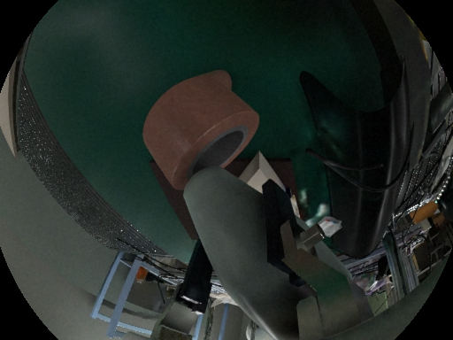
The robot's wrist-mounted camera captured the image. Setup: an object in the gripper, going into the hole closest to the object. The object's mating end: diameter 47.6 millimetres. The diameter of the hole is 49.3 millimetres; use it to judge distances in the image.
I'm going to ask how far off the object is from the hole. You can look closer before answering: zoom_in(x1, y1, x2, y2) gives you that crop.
zoom_in(110, 100, 350, 340)
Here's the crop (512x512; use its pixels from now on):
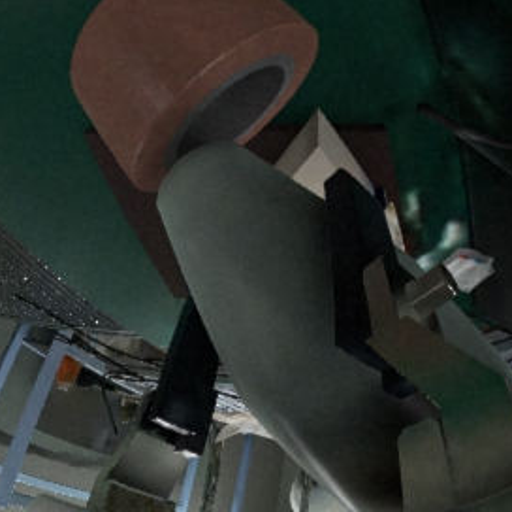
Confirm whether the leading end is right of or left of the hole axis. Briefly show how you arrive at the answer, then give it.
Leading end at (186, 159), hole at (233, 117)
Gap along the axis ≈ 2.6 mm
Pushed straight in, it lands at (181, 153)
Its miss has a component of 63.2 px left
Scale that way ≈ 2.87 px/mm
Offset = 63.2 / 2.87 = 22.0 mm
Answer: Left
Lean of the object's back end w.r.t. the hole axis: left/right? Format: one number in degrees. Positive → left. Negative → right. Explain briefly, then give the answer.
Leading end at (186, 159)
50 mm back along its center line: (280, 277)
If it were straight, that would be at (282, 275)
The difference has a component of 2.5 px left
At about 3.1 px/mm, that's 2.5 / 3.1 = 0.8 mm
Its back end leans asin(0.8 / 50) = 1° that way, so its leading end points right
Answer: 1
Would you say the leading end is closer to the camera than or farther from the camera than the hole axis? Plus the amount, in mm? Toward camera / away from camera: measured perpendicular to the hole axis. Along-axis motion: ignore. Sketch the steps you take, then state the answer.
Leading end at (186, 159), hole at (233, 117)
Gap along the axis ≈ 2.6 mm
Pushed straight in, it lands at (181, 153)
Its miss has a component of 5.1 px closer to the camera
Scale that way ≈ 0.92 px/mm
Offset = 5.1 / 0.92 = 5.5 mm
Answer: Closer, 5.5 mm
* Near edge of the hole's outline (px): (221, 91)
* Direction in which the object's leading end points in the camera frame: [-0.63, -0.75, 0.22]
